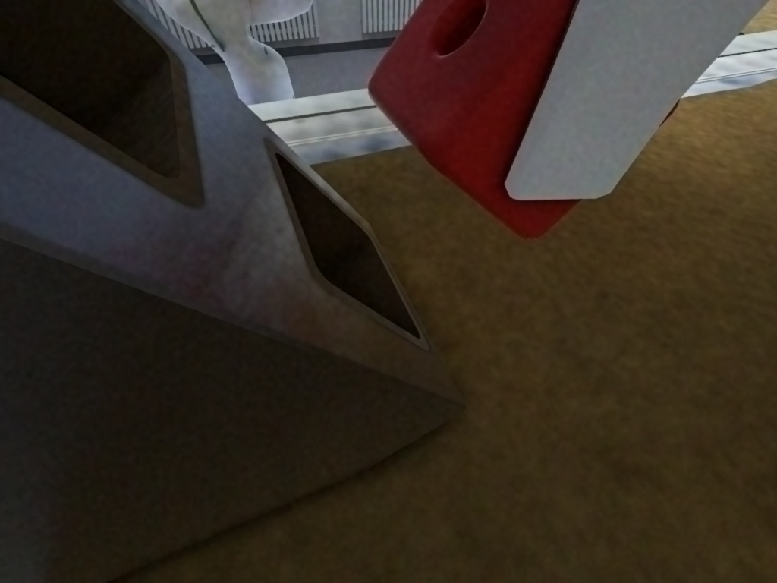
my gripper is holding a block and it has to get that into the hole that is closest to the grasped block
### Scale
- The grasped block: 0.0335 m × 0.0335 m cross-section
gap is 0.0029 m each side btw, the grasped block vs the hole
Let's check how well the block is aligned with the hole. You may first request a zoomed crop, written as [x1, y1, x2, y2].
[160, 0, 640, 480]
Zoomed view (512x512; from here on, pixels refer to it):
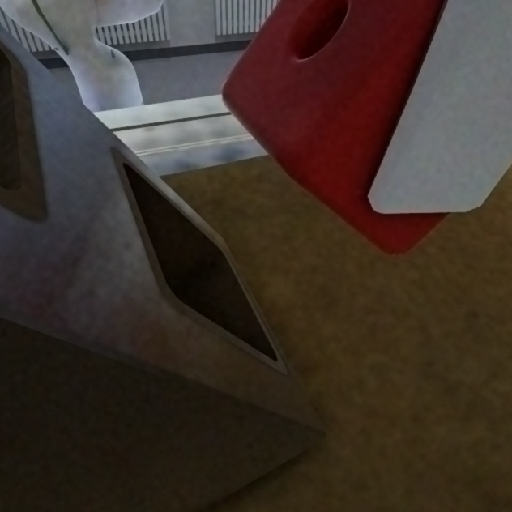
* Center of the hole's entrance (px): (204, 266)
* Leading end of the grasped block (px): (304, 181)
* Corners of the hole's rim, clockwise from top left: (119, 156), (222, 250), (281, 365), (170, 295)
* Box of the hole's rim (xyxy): [119, 156, 281, 365]
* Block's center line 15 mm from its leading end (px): (366, 110)
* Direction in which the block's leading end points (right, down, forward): [-0.63, 0.68, 0.37]
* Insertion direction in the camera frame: [-0.79, 0.57, 0.23]
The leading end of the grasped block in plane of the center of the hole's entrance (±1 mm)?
No
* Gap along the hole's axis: 26.4 mm
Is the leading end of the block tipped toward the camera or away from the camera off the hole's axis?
Away
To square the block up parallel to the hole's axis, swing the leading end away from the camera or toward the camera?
Toward
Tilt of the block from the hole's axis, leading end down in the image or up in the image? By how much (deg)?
12 degrees down
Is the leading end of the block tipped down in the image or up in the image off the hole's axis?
Down
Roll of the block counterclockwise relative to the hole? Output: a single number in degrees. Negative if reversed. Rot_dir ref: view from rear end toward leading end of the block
-5
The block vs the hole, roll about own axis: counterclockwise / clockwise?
Clockwise
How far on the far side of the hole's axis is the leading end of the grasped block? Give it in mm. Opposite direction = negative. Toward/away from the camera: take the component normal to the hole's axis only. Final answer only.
-6.8
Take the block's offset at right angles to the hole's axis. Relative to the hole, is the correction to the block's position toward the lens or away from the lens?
Away from the lens
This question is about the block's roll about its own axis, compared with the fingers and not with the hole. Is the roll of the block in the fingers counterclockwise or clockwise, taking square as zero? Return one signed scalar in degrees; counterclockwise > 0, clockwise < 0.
3
